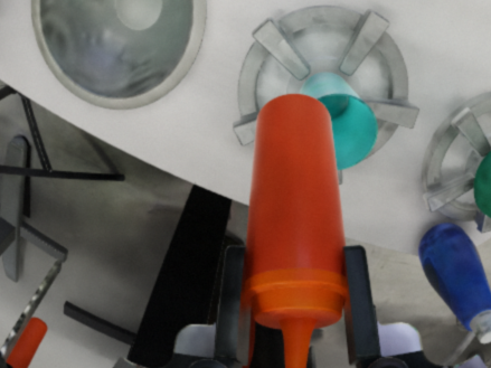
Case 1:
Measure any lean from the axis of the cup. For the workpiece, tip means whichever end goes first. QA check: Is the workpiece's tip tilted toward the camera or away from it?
The tip is tilted 17.1° toward the camera.

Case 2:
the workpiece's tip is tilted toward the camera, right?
yes

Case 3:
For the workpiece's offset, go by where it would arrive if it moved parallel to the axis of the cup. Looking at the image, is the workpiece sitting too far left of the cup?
Yes

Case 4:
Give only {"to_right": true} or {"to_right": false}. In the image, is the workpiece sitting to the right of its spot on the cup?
{"to_right": false}

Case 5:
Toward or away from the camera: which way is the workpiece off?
Toward the camera

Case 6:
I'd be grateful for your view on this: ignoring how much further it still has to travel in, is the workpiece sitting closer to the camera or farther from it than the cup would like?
closer
